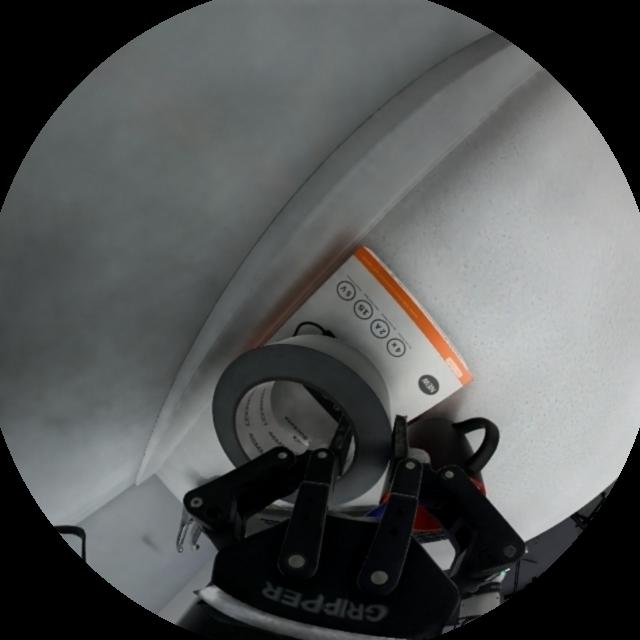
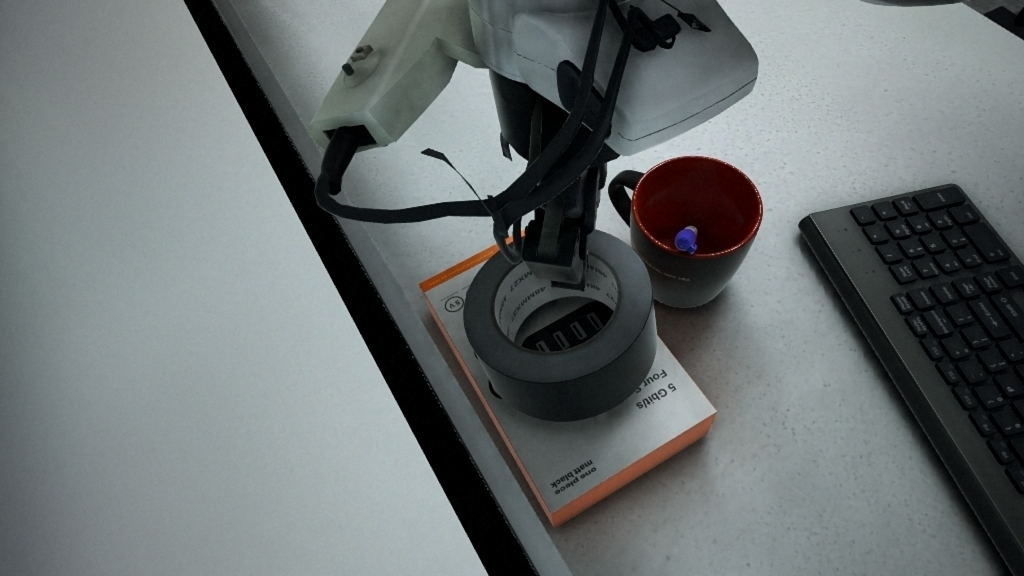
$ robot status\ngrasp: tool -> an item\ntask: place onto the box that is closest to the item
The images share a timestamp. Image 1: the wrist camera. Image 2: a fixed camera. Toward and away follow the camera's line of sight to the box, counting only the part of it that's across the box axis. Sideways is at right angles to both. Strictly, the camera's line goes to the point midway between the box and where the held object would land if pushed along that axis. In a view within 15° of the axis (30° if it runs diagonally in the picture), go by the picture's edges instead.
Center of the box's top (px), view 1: [326, 389]
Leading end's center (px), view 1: [314, 408]
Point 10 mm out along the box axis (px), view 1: [322, 395]
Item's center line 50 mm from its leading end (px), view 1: [290, 439]
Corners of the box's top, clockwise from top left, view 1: [362, 243], [473, 379], [303, 470], [224, 386]
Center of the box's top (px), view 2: [556, 342]
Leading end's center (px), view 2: [568, 342]
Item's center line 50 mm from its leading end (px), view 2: [554, 298]
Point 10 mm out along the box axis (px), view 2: [556, 336]
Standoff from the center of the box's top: 1.5 cm
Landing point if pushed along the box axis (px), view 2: [568, 351]
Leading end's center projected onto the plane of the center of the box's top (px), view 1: [320, 398]
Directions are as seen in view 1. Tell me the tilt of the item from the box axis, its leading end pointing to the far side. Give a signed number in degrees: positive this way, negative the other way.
11
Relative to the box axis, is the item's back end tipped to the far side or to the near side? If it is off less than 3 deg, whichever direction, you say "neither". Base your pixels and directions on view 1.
Near side
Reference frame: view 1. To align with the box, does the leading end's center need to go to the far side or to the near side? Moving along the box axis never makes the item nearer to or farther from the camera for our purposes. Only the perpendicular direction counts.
Near side
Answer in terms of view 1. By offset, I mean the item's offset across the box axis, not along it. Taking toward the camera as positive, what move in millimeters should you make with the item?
11 mm
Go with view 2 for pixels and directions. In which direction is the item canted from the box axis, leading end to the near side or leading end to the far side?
Near side
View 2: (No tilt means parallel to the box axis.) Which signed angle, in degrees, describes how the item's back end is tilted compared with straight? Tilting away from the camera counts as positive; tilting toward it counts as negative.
+7°
